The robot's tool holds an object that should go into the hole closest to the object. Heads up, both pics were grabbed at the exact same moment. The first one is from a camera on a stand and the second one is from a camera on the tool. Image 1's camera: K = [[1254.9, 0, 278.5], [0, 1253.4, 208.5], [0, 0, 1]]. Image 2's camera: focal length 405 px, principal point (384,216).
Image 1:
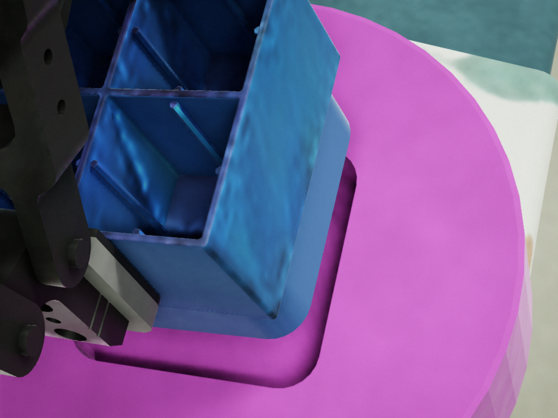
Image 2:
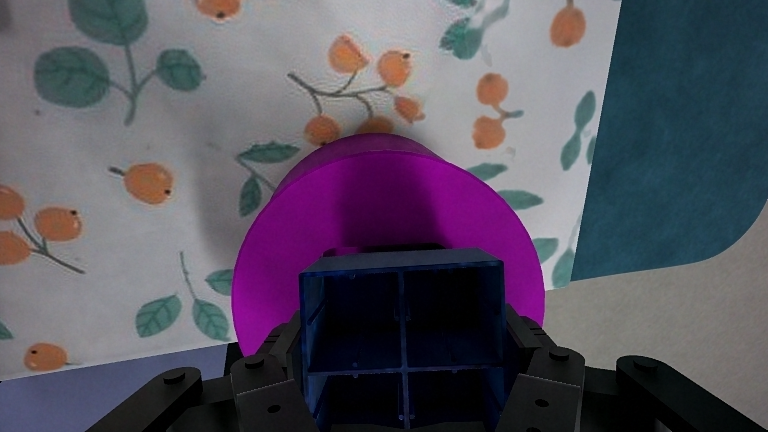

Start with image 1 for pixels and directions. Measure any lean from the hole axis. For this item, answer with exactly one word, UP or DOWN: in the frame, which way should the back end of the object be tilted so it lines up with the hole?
DOWN

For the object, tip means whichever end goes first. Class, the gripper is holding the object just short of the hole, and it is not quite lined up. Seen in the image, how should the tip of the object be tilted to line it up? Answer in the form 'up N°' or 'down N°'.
up 2°

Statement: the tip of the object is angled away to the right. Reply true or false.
true

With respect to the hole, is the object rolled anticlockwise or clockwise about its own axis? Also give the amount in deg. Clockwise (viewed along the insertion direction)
clockwise, 1 degree

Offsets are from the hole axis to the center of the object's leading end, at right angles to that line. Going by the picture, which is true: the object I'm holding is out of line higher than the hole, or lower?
higher
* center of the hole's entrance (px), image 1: (214,253)
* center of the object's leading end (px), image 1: (214,213)
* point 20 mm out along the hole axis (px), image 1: (190,217)
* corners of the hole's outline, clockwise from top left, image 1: (130,130), (363,152), (311,393), (62,355)
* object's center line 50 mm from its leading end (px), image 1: (114,103)
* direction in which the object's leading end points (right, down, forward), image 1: [0.35, 0.44, 0.83]
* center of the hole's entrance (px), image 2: (386,309)
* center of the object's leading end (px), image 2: (401,317)
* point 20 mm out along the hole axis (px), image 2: (386,329)
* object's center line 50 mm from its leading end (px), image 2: (404,363)
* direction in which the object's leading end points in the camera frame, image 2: [0.03, -0.03, 1.00]
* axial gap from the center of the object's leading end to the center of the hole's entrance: 8.2 mm
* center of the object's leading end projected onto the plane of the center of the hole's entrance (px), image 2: (401,310)
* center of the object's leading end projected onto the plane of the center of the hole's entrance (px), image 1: (223,228)

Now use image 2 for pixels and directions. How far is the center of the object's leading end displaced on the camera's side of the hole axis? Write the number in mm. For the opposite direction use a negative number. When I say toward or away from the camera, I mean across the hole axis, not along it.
-0.4

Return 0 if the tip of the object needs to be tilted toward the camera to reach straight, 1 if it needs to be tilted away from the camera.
0

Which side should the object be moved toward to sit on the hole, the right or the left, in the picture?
left
